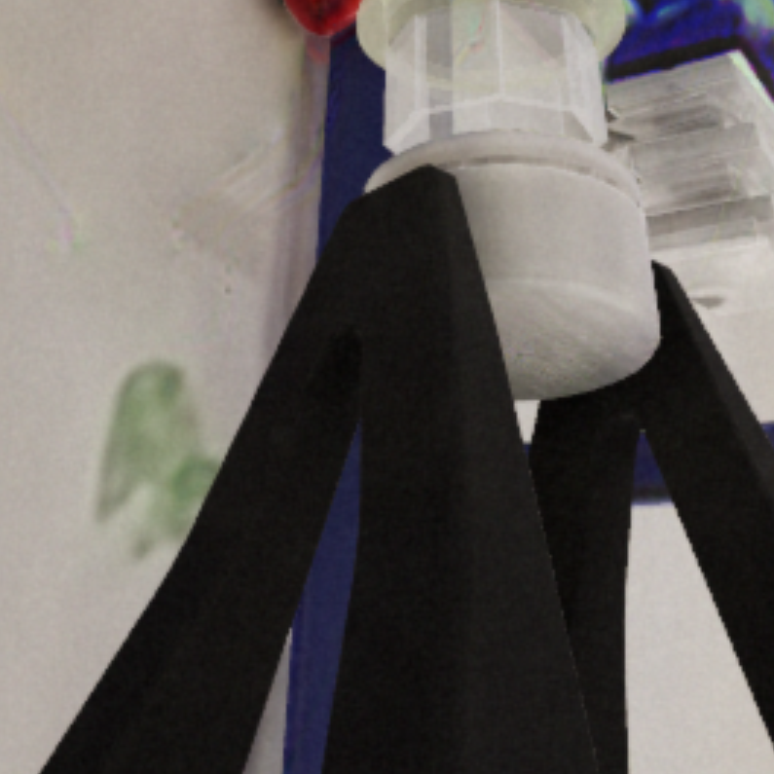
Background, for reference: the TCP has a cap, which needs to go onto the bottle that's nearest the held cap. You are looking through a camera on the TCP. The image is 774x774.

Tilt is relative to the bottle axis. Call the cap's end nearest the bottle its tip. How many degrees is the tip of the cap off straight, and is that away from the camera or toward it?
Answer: 9°, away from the camera

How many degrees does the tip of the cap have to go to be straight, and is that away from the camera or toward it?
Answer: 9°, toward the camera

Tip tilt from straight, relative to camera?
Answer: 9° away from the camera.

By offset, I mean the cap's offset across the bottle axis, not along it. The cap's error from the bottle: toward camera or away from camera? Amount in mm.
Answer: Away from camera, 4.8 mm.

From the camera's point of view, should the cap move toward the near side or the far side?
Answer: Toward the near side.
